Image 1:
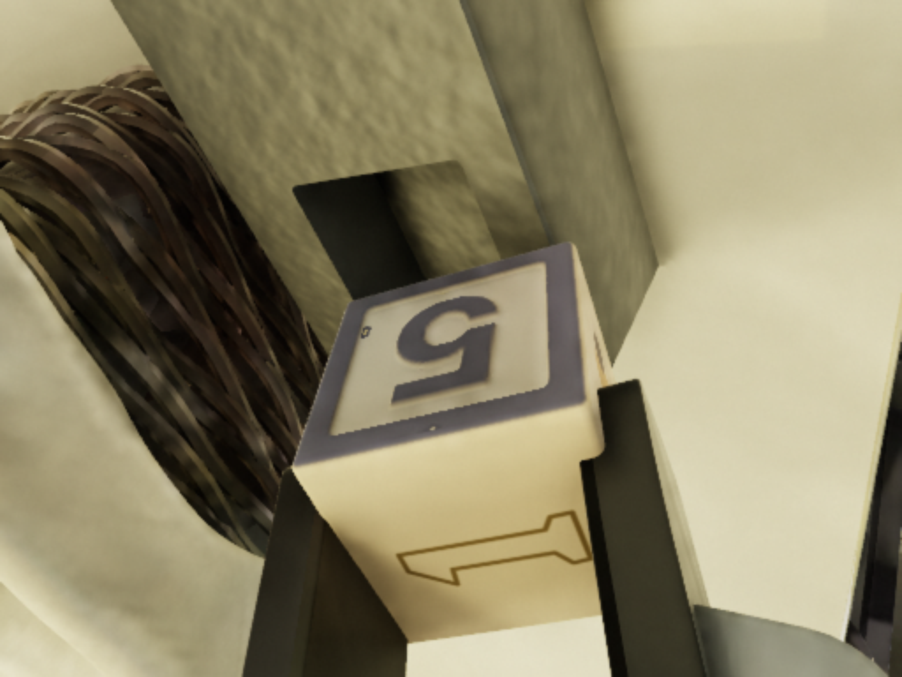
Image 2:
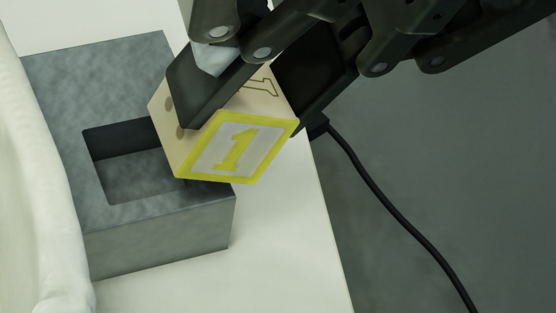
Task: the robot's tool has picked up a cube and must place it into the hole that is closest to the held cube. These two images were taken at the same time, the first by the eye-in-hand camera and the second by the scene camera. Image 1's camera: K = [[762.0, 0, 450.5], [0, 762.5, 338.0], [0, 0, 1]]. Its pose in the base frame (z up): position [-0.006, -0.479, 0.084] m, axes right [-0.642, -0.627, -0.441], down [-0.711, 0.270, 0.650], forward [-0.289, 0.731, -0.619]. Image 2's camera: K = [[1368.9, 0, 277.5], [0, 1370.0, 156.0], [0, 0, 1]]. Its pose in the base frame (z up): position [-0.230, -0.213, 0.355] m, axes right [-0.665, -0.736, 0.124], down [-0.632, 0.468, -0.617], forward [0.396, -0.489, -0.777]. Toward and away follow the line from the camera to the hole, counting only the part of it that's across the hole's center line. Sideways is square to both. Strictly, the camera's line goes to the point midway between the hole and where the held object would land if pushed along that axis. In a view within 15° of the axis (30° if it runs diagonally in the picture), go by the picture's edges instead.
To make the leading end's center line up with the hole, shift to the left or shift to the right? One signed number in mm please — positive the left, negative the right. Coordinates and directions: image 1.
17

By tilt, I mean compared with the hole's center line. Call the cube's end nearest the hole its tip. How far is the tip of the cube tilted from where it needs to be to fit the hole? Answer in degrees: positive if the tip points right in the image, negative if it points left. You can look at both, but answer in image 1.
-15°

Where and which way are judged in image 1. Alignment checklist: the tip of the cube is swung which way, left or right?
left

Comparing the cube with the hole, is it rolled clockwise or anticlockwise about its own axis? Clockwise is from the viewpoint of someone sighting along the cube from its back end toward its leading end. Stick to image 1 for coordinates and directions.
Clockwise

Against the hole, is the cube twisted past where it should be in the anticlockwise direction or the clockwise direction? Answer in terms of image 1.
clockwise

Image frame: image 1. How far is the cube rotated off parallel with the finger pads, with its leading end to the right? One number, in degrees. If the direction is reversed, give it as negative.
0

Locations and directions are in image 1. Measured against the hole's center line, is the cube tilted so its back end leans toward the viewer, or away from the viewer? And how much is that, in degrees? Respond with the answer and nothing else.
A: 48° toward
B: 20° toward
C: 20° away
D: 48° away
B

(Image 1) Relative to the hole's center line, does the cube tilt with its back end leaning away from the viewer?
No
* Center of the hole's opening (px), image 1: [412, 266]
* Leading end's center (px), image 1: [492, 363]
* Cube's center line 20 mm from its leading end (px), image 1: [487, 469]
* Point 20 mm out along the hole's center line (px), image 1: [341, 355]
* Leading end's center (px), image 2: [200, 146]
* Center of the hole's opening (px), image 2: [141, 157]
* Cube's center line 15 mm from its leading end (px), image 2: [222, 113]
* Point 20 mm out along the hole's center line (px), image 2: [144, 117]
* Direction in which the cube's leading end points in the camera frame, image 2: [-0.49, 0.67, 0.57]
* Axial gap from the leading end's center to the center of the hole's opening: 11 mm
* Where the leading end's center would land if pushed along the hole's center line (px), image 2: [197, 168]
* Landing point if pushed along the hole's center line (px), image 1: [524, 311]

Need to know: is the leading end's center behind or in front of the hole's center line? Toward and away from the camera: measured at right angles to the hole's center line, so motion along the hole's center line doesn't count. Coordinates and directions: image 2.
In front

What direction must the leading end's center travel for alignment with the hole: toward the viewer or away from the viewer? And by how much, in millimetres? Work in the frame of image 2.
2 mm away
